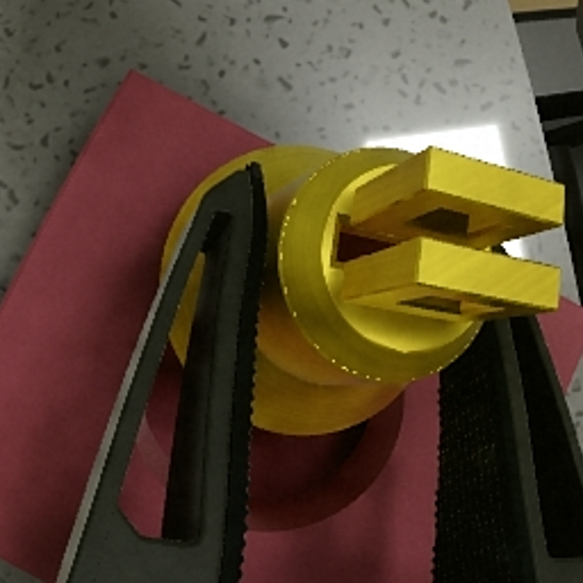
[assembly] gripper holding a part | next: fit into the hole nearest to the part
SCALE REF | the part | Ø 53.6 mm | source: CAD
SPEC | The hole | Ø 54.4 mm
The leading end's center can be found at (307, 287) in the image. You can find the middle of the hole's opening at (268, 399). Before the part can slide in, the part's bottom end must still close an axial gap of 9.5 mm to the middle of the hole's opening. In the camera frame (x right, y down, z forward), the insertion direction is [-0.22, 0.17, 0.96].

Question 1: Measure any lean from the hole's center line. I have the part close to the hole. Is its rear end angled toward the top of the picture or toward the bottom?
Top

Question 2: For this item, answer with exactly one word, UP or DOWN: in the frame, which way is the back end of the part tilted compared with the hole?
UP

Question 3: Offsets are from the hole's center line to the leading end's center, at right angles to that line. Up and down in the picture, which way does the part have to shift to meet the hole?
Down

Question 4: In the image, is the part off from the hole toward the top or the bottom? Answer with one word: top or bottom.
top
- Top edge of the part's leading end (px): (305, 145)
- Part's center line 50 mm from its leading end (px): (447, 246)
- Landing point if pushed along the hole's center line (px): (300, 289)
